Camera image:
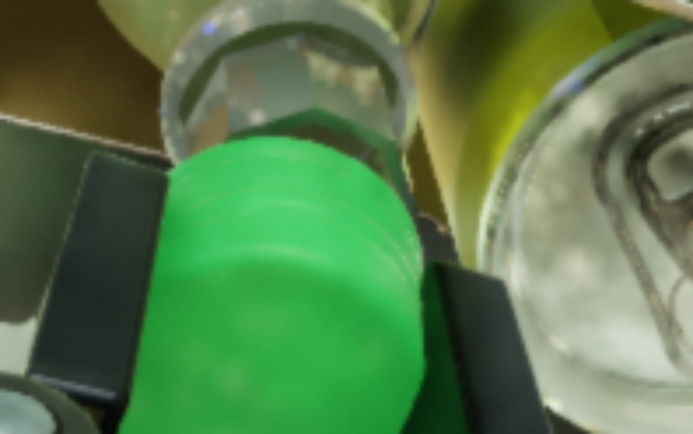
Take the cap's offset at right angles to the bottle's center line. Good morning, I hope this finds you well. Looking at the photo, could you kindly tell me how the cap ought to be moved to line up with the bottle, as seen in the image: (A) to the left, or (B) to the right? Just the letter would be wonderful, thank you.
B
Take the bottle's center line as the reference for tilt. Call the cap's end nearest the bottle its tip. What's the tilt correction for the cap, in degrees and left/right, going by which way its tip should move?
6° left
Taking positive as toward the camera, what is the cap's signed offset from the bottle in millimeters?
-2.2 mm
